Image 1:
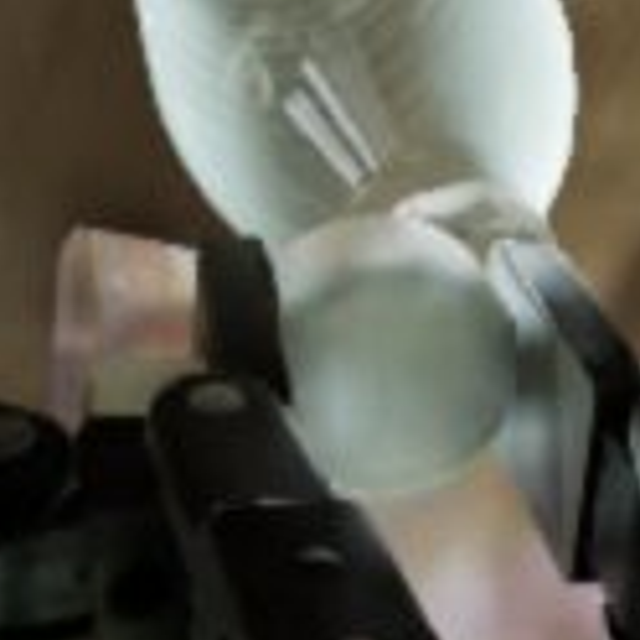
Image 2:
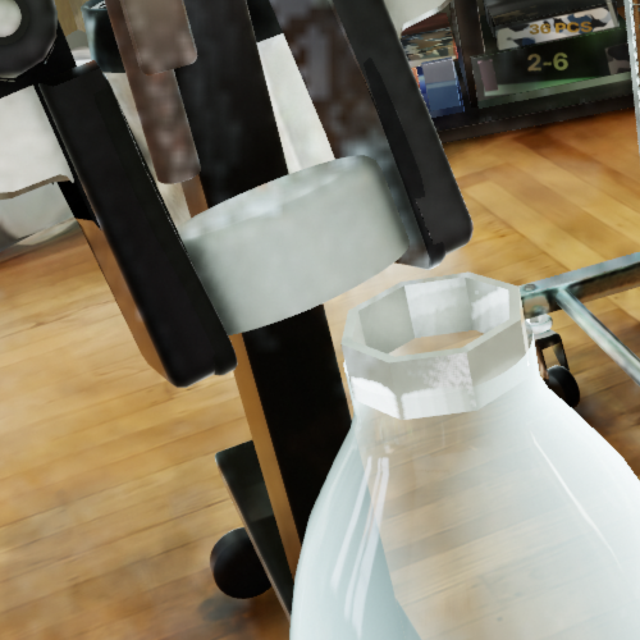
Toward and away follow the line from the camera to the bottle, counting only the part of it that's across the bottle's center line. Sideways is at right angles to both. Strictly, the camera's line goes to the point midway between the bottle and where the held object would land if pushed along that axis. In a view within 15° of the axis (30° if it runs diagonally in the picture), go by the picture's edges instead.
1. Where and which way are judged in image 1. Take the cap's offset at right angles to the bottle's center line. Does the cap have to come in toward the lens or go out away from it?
out

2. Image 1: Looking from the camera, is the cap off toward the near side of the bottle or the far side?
Near side

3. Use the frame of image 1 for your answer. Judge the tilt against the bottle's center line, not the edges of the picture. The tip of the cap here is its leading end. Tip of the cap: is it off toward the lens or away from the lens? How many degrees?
Away from the lens, 15°

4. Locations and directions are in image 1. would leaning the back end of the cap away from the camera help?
yes

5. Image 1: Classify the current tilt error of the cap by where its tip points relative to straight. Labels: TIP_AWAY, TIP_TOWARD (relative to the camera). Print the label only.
TIP_AWAY

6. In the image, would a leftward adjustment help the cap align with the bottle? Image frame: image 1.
No

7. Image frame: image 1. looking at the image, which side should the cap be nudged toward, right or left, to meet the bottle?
right
